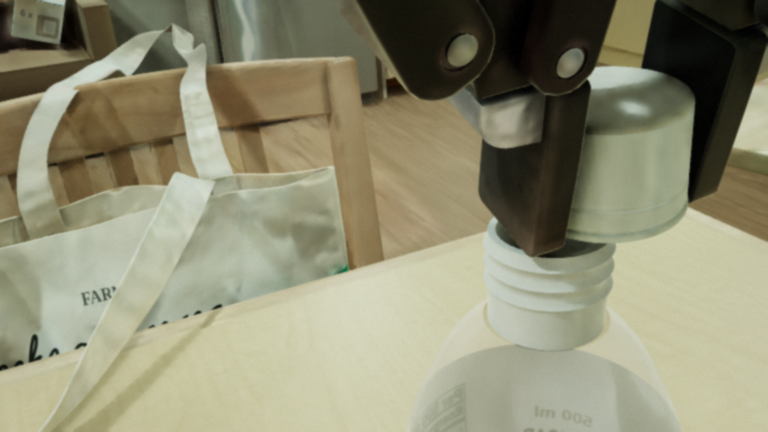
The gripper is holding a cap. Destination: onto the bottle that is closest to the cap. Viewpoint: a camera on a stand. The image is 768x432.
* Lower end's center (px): [602, 200]
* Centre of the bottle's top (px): [548, 228]
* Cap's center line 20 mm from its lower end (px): [606, 109]
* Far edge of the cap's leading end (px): [602, 164]
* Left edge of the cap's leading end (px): [522, 198]
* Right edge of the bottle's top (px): [613, 232]
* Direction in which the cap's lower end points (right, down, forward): [0.12, 0.85, 0.51]
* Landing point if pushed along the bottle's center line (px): [600, 222]
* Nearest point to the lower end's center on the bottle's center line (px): [549, 207]

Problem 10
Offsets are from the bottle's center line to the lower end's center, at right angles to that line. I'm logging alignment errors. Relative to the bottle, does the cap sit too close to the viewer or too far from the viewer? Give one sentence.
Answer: It sits too far from the viewer.

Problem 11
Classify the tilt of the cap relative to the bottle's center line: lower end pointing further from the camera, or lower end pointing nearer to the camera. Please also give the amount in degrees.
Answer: Further, 6°

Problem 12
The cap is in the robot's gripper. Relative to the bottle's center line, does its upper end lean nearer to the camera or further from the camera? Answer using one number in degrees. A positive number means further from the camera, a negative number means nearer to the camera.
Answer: -6

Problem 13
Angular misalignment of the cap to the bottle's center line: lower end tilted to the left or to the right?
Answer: Right

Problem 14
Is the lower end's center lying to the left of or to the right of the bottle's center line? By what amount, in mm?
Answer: Right, 10.3 mm
